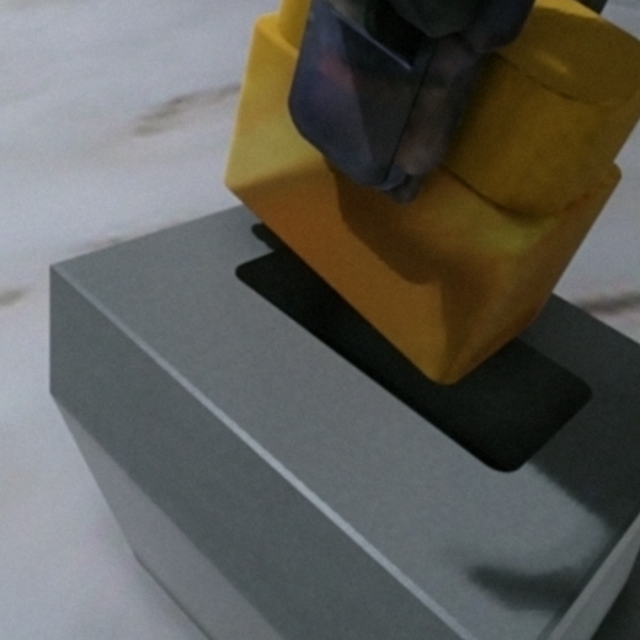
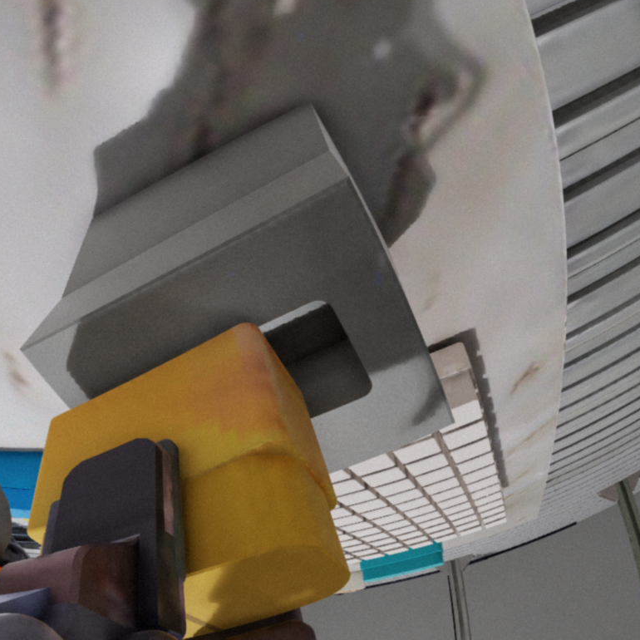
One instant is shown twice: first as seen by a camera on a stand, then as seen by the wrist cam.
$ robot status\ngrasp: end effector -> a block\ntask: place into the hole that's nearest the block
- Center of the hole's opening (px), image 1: (407, 328)
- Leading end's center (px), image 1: (376, 245)
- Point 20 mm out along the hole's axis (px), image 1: (435, 241)
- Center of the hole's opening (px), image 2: (240, 394)
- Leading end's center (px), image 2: (173, 414)
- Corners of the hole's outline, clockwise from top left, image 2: (110, 389), (325, 295), (376, 391), (176, 463)
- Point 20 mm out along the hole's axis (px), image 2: (235, 447)
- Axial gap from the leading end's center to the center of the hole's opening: 7.5 mm
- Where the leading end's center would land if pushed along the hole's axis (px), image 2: (178, 396)
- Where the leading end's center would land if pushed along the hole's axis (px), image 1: (367, 276)

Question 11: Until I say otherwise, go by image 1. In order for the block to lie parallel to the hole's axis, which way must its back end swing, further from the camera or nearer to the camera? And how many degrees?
11° further

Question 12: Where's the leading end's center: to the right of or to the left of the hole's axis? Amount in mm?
10.6 mm left

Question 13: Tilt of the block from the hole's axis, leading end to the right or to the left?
Left

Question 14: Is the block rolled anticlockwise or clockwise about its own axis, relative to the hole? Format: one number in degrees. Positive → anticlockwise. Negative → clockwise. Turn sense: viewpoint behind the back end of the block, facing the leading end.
-1

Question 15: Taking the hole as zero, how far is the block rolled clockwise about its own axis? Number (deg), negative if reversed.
1

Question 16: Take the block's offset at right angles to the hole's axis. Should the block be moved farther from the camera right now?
No

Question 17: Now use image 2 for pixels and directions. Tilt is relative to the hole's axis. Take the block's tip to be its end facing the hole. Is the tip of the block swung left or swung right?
It's swung left.
